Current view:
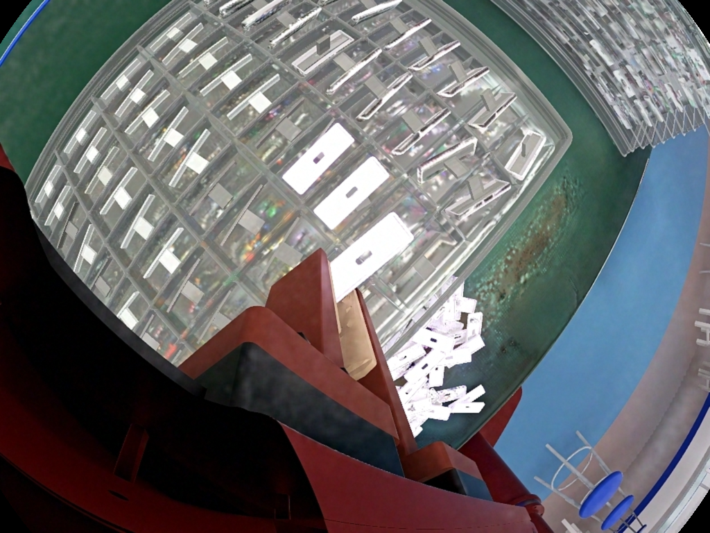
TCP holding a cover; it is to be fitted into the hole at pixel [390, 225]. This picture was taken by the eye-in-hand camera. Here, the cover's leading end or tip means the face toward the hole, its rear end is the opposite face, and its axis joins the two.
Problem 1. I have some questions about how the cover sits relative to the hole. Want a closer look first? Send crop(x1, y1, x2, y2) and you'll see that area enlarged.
crop(230, 90, 520, 380)
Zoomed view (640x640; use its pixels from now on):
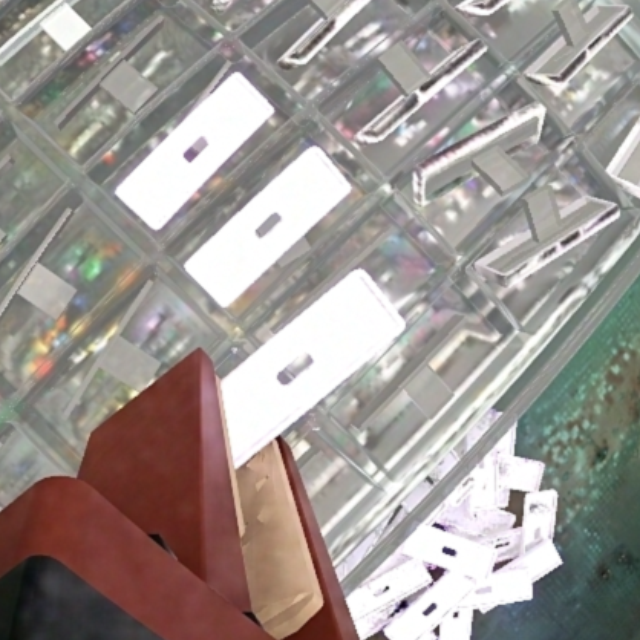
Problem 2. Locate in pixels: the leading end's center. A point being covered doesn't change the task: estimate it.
(294, 368)
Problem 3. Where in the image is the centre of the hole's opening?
(354, 298)
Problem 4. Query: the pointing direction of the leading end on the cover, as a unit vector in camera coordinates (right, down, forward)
[-0.08, -0.16, 0.98]
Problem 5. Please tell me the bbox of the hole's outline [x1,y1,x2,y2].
[243, 192, 457, 409]
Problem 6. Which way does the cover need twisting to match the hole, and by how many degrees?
Counterclockwise, 5.2°
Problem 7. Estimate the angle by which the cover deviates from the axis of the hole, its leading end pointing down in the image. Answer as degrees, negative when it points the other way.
-5.8
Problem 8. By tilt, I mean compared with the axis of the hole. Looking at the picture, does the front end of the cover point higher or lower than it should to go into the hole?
higher
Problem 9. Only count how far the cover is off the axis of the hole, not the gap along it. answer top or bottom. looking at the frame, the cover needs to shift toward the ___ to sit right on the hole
top
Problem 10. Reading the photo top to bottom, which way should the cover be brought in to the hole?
Toward the top
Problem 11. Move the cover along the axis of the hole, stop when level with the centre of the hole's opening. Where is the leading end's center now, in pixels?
(280, 364)
